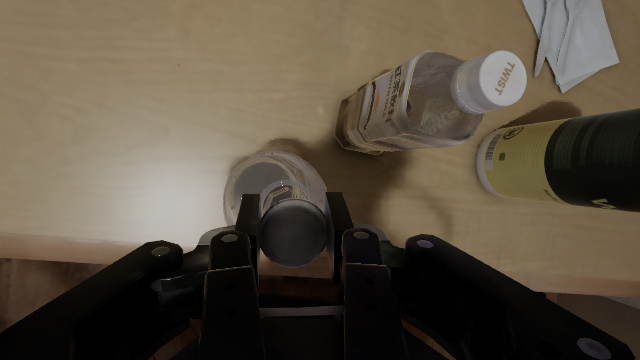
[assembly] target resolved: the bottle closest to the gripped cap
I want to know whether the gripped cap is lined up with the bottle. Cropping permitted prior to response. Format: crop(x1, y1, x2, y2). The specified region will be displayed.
crop(220, 160, 350, 290)
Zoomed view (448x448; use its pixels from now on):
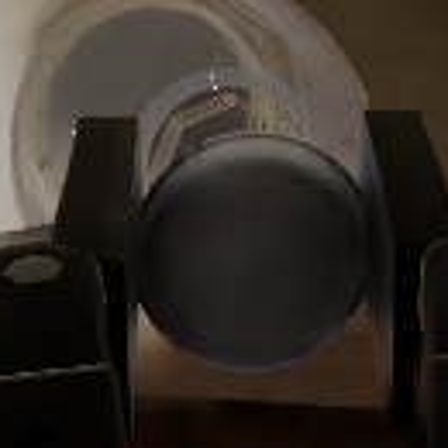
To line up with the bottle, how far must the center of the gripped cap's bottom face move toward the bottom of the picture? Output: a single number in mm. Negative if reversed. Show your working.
Leading end at (254, 245), bottle at (235, 178)
Gap along the axis ≈ 31.1 mm
Pushed straight on, it lands at (219, 210)
Its miss has a component of 31.9 px toward the bottom of the picture
Scale that way ≈ 6.8 px/mm
Offset = 31.9 / 6.8 = 4.7 mm
Final answer: -4.7
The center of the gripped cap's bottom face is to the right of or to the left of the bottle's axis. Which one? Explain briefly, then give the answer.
Leading end at (254, 245), bottle at (235, 178)
Gap along the axis ≈ 31.1 mm
Pushed straight on, it lands at (219, 210)
Its miss has a component of 16.6 px left
Scale that way ≈ 6.79 px/mm
Offset = 16.6 / 6.79 = 2.4 mm
Final answer: left
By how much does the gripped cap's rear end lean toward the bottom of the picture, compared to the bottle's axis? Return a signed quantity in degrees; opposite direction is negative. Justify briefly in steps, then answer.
Leading end at (254, 245)
10 mm back along its center line: (257, 258)
If it were straight, that would be at (268, 260)
The difference has a component of 2.2 px toward the top of the picture
At about 8.67 px/mm, that's 2.2 / 8.67 = 0.3 mm
Its rear end leans asin(0.3 / 10) = 2° that way, so its leading end points toward the bottom of the picture
Final answer: -2
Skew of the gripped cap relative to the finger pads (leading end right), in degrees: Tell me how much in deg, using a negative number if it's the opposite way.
0
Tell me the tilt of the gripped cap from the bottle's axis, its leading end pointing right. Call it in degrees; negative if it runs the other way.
8
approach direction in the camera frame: [-0.23, -0.03, 0.97]
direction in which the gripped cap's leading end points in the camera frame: [-0.10, 0.00, 0.99]
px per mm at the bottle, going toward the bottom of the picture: 6.8
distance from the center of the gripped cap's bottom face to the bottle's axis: 5.3 mm
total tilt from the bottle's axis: 8°
